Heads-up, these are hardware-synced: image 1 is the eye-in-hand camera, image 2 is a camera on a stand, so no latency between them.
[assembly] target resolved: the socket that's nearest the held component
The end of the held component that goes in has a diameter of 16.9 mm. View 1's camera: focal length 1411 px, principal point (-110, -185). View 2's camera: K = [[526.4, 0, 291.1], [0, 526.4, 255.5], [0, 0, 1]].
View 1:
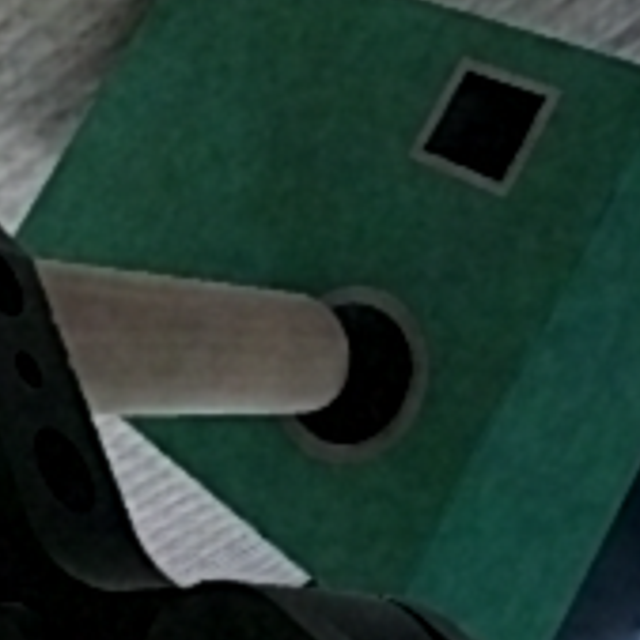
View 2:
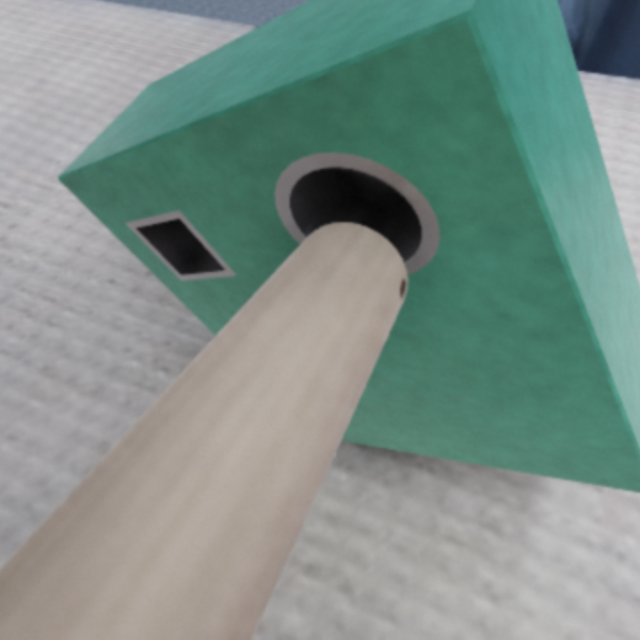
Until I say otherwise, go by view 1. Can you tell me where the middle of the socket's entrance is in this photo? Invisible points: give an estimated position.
(347, 371)
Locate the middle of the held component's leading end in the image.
(300, 351)
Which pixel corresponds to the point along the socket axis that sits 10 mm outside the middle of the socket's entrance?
(308, 346)
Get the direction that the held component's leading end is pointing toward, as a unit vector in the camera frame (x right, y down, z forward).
[0.61, 0.30, 0.73]
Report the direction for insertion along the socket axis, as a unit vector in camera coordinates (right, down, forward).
[0.72, 0.55, 0.43]
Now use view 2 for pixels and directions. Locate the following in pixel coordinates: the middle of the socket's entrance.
(353, 221)
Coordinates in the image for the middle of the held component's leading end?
(354, 269)
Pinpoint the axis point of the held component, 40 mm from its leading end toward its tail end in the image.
(219, 472)
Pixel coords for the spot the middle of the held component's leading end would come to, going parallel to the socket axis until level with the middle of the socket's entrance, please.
(369, 235)
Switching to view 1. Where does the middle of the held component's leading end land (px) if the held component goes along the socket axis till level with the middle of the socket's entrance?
(327, 369)
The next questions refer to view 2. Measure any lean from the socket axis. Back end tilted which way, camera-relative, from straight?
Toward the camera.
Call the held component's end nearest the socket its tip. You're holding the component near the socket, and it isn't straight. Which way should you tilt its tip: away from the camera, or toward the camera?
toward
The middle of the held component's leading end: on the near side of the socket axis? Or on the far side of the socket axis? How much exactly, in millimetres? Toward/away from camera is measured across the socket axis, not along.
far side, 1.3 mm
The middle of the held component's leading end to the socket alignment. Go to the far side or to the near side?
near side
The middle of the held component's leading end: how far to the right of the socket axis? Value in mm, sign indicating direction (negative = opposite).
3.2
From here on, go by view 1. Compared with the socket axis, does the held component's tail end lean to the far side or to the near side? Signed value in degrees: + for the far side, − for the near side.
-20
